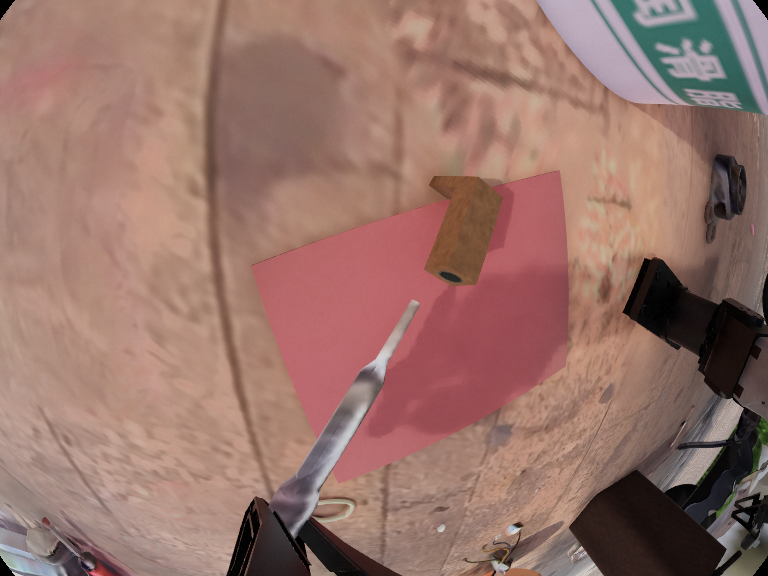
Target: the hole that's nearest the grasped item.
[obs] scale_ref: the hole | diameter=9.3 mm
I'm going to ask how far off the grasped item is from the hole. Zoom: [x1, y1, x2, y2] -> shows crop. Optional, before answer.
[360, 210, 530, 380]
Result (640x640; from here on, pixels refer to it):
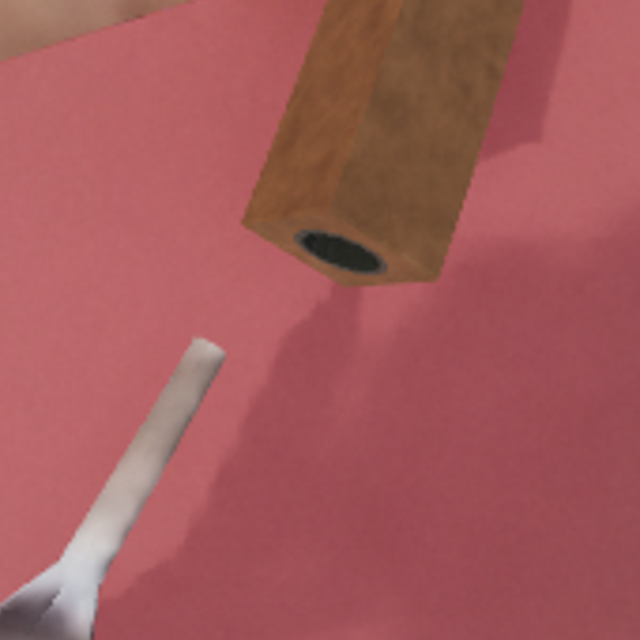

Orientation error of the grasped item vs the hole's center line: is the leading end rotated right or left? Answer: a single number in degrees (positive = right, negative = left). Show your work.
Leading end at (210, 346)
20 mm back along its center line: (117, 507)
If it were straight, that would be at (141, 518)
The difference has a component of 26.1 px left
At about 9.47 px/mm, that's 26.1 / 9.47 = 2.8 mm
Its tail end leans asin(2.8 / 20) = 8° that way, so its leading end points right
Final answer: 8

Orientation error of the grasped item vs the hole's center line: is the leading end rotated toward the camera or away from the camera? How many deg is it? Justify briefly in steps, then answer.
If it were straight, the grasped item would be seen about 78° from end-on
It's seen about 78° from end-on
Its tail end leans 78 - 78 = 0°
Final answer: 0°

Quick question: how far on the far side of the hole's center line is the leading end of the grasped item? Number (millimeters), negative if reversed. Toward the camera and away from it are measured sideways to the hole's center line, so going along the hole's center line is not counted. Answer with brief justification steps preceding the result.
Leading end at (210, 346), hole at (340, 252)
Gap along the axis ≈ 15.4 mm
Pushed straight in, it lands at (260, 220)
Its miss has a component of 1.7 px toward the camera
Scale that way ≈ 2.89 px/mm
Offset = 1.7 / 2.89 = 0.6 mm
Final answer: -0.6

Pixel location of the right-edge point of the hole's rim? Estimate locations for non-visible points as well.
(379, 267)

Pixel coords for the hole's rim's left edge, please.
(302, 238)

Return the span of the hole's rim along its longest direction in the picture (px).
82 px

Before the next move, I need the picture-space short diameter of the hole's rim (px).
26 px

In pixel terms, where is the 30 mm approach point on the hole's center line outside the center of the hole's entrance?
(245, 505)

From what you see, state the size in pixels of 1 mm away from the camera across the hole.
2.9

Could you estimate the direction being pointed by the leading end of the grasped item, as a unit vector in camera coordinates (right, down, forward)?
[0.50, -0.84, 0.19]

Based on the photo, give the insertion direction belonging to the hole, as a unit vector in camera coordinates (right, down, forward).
[0.38, -0.90, 0.22]
